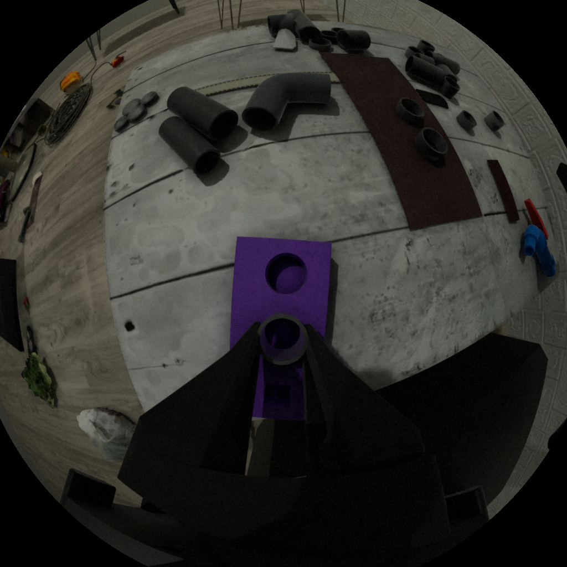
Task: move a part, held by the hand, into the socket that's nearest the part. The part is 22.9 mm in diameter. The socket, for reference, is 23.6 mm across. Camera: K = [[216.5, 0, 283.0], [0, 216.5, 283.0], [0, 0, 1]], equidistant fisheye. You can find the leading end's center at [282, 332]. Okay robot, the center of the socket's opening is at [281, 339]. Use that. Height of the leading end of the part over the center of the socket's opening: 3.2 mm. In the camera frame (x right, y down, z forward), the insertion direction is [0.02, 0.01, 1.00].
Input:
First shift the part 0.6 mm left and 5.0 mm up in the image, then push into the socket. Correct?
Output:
No. That move goes the wrong way. Tilt the part's rear end 4° down in the image, pivoting on its leading end. Move the part 0.6 mm left and 5.0 mm down in the image. Then slide it straight in.
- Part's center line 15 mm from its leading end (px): [282, 336]
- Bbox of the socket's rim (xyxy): [260, 319, 302, 359]
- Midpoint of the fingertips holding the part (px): [282, 331]
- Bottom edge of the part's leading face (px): [282, 352]
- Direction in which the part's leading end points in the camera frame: [0.00, 0.08, 1.00]
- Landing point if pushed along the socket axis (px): [282, 330]
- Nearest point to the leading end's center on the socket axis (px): [281, 340]
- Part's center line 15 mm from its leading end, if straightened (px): [281, 338]
